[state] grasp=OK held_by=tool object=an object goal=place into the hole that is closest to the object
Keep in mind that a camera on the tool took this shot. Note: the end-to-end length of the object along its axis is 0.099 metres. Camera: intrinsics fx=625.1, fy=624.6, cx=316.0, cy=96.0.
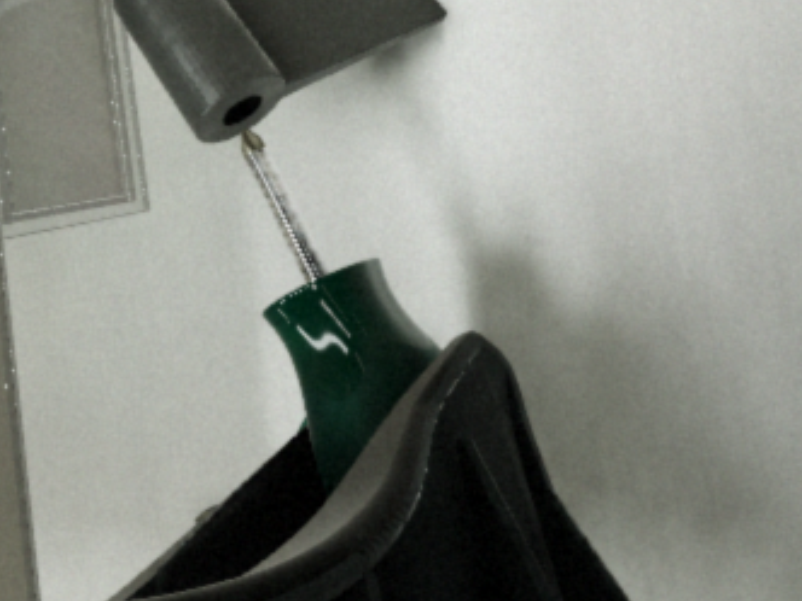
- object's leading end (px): (244, 131)
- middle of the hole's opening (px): (242, 110)
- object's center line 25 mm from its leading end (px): (289, 222)
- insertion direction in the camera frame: [-0.56, -0.74, 0.36]
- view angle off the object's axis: 70°
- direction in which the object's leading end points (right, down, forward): [-0.45, -0.82, 0.34]
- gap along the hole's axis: 2.2 mm
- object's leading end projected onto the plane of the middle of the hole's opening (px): (239, 124)
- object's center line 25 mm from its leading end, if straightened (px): (301, 214)

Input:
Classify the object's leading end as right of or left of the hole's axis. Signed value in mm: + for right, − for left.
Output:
-2.3

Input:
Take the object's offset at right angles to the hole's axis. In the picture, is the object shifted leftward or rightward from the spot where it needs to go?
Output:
It's shifted leftward.

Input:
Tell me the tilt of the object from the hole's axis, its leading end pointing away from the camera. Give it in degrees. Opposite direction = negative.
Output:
-2

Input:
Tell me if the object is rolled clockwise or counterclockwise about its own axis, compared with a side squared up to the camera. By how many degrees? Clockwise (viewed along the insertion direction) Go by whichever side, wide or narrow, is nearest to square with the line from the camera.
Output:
Can't tell exactly from this view: somewhere between 42° clockwise and 3° counterclockwise. I'd look again from closer, or from another side.

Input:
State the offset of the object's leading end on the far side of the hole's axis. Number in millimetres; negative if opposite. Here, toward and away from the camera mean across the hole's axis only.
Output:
6.0

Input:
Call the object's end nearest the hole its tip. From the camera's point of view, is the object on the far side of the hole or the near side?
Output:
The far side

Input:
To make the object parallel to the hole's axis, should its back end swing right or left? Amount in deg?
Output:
8° right
